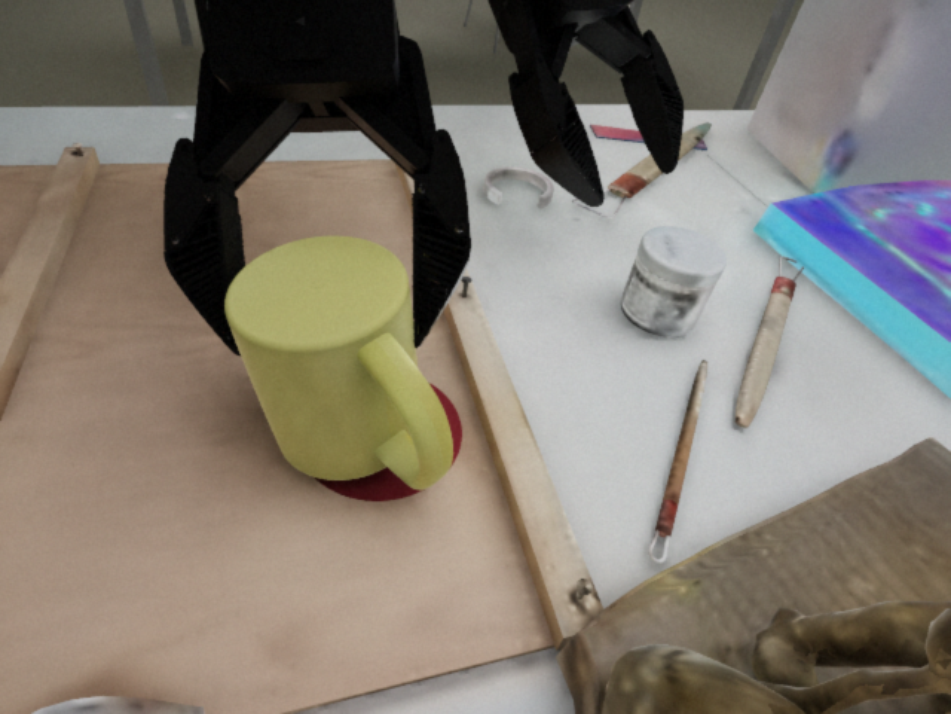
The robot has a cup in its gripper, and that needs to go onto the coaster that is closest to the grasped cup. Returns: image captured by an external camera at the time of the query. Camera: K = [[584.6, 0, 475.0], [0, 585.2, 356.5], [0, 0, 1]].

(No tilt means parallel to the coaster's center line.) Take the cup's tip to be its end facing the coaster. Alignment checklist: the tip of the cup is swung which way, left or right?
right

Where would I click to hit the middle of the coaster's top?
[381, 429]

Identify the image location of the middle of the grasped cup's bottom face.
[350, 420]

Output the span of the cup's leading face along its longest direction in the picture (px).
146 px

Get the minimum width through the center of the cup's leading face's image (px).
109 px

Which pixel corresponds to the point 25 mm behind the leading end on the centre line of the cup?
[342, 390]

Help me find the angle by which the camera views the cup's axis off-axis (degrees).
40 degrees

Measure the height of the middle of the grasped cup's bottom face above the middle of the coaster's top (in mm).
7.4 mm

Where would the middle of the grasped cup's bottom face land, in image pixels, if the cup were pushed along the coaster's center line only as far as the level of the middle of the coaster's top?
[350, 428]
